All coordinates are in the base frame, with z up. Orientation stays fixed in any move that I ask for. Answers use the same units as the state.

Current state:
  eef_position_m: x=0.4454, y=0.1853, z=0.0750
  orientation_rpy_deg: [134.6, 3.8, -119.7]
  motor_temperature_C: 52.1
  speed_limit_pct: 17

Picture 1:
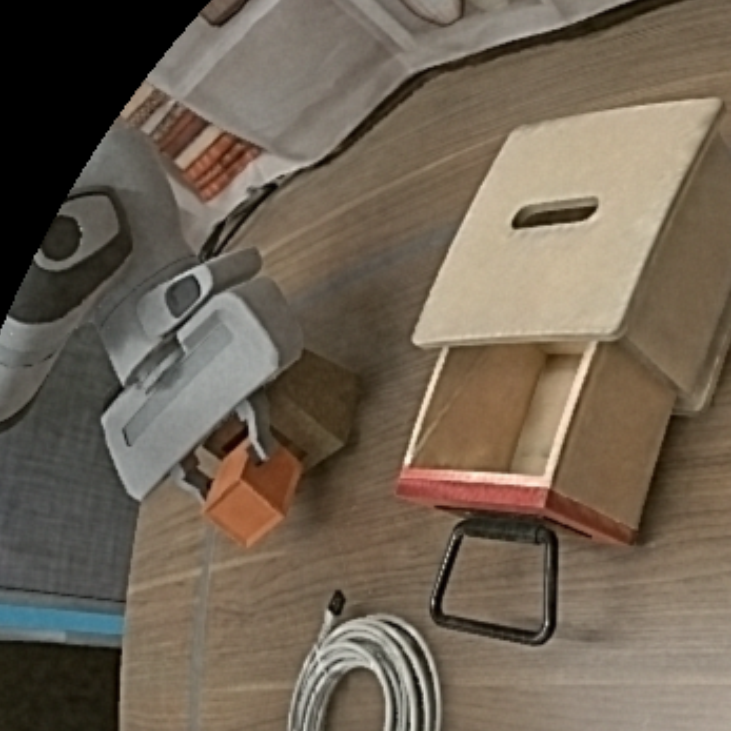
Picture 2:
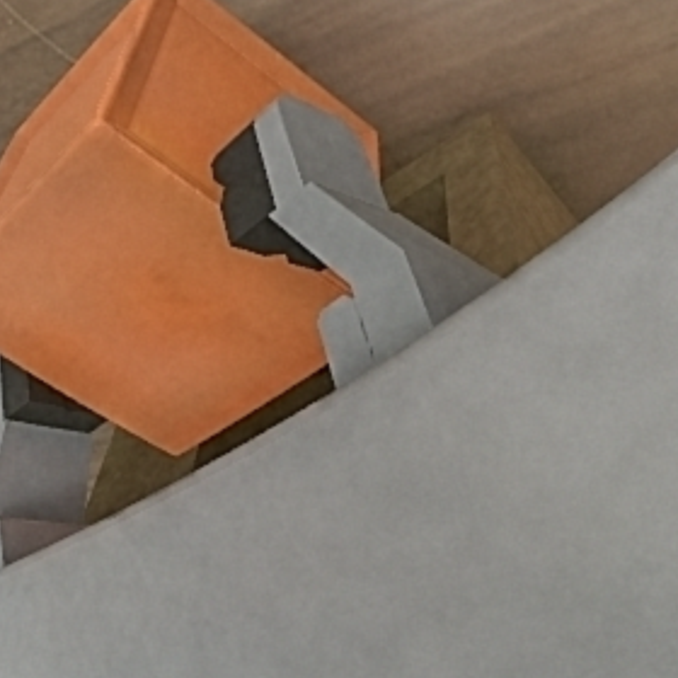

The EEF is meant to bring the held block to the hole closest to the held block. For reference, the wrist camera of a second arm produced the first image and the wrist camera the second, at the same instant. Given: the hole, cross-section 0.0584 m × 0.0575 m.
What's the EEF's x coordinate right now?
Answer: 0.4454 m
